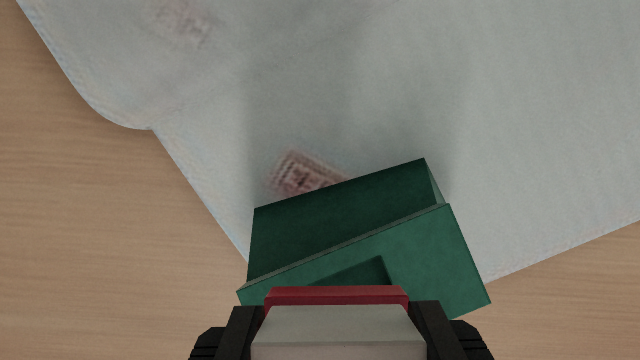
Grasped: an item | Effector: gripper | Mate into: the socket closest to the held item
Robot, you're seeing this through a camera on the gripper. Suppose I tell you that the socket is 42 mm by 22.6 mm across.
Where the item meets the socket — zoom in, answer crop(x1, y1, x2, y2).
crop(260, 120, 500, 360)
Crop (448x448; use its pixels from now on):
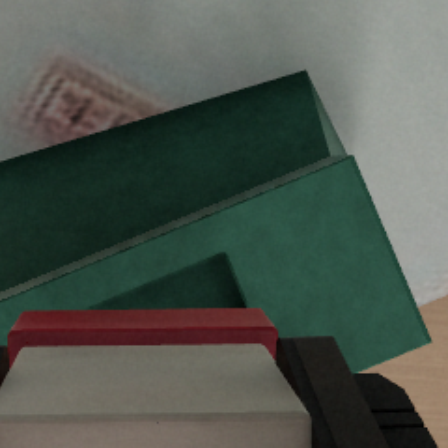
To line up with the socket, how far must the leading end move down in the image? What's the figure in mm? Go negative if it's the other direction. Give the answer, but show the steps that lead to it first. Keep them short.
Leading end at (142, 368), socket at (142, 352)
Gap along the axis ≈ 31.1 mm
Pushed straight in, it lands at (142, 339)
Its miss has a component of 13.0 px up in the image
Scale that way ≈ 5.56 px/mm
Offset = 13.0 / 5.56 = 2.3 mm
Answer: 2.3
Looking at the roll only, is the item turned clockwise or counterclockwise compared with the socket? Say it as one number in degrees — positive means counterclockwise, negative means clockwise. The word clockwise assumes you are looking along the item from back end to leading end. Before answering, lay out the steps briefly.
Across its leading end, its midline runs from (21, 369) to (264, 366)
Matched to the socket, that would run from (30, 414) to (254, 321)
So it's rolled about 22° clockwise
Answer: -22
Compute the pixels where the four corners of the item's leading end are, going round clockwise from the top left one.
(20, 310), (263, 307), (265, 426), (22, 428)
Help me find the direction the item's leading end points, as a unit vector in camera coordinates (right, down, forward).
[0.02, 0.02, 1.00]
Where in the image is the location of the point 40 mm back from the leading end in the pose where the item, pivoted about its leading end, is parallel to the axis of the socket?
(143, 421)
